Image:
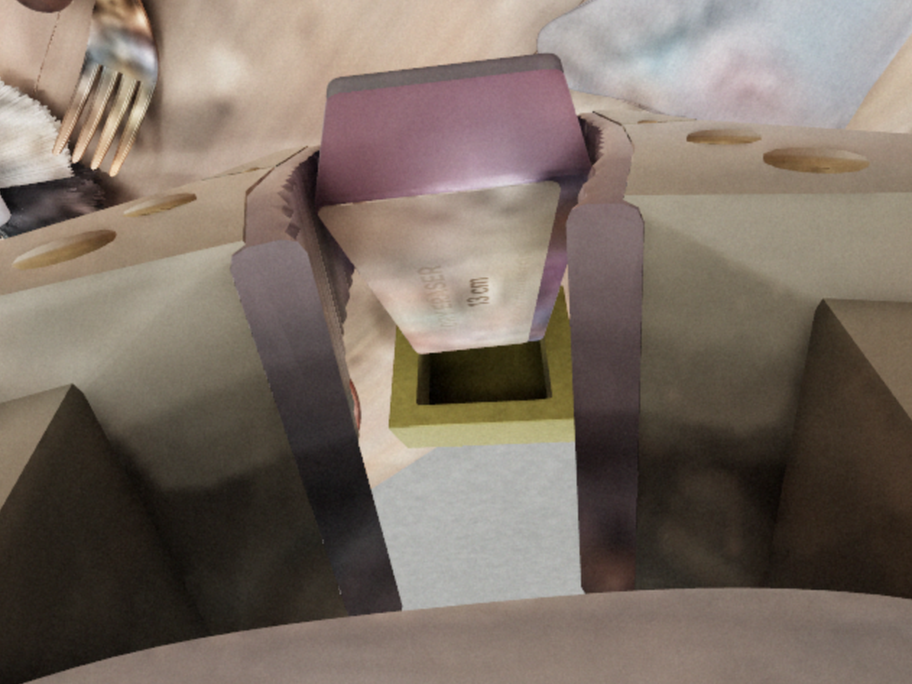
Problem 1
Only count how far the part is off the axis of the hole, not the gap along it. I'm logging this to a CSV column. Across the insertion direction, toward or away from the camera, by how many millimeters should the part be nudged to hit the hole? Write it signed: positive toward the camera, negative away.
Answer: 16.1
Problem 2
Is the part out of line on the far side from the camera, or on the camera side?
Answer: On the far side from the camera, 16.1 mm.
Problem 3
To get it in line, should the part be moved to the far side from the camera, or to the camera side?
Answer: To the camera side, 16.1 mm.
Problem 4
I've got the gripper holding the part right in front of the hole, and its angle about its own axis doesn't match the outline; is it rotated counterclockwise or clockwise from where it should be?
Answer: It's rotated 3° counterclockwise from where it should be.
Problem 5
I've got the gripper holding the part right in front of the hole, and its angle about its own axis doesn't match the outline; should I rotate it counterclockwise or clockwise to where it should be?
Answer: Rotate it 3° clockwise.
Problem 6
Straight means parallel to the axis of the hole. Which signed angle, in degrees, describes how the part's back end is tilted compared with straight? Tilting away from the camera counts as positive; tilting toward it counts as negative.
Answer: -8°
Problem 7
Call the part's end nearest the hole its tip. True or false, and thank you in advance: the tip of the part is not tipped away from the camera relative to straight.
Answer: False
